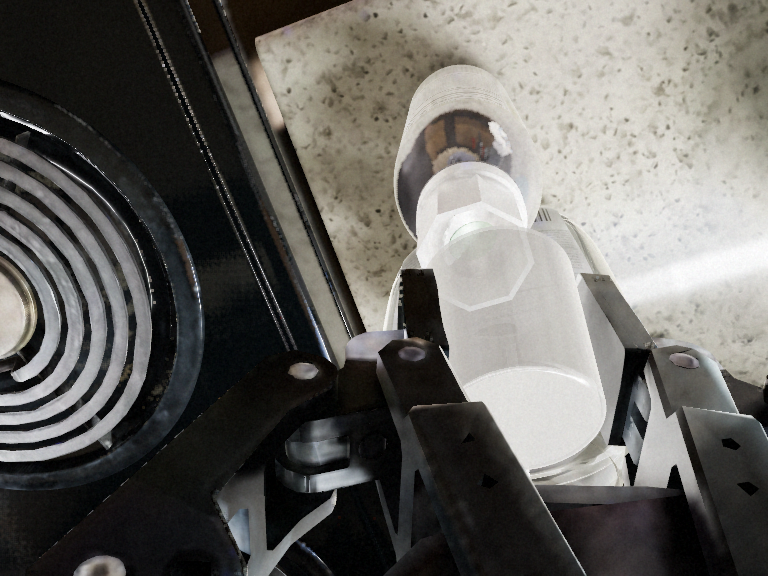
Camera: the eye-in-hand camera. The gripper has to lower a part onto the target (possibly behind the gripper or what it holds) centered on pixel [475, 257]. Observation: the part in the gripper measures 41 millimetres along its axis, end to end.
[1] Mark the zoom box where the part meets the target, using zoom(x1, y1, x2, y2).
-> zoom(310, 80, 700, 470)
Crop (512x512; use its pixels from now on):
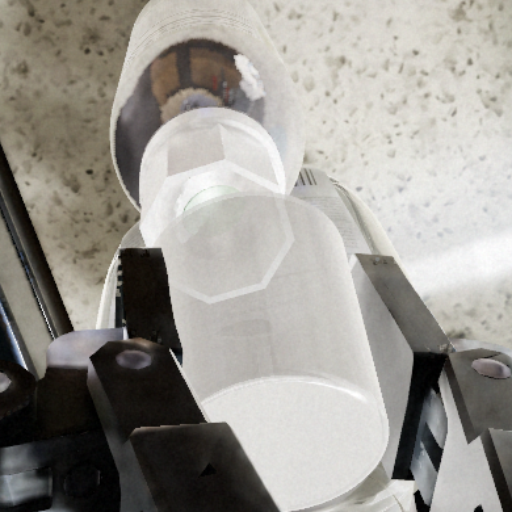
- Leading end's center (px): [245, 270]
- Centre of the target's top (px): [216, 233]
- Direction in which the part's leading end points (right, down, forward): [-0.01, -0.66, 0.75]
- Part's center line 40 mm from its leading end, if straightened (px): [263, 377]
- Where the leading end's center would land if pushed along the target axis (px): [239, 240]

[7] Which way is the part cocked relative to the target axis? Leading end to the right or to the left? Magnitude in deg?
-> Left, 0.8°

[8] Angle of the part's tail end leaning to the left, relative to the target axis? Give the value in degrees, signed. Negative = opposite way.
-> -0.8

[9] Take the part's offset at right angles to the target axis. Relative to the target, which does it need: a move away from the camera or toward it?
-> toward

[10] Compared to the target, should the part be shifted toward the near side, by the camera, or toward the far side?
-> Toward the near side, 2.1 mm.

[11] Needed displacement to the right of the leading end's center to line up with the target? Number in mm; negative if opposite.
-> -4.2

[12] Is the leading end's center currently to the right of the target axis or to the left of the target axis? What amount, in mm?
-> Right, 4.2 mm

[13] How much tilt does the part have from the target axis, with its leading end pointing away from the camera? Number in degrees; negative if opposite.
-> -19.3

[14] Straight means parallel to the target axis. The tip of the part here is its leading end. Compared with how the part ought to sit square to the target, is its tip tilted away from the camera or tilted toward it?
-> Toward it
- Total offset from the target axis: 4.7 mm
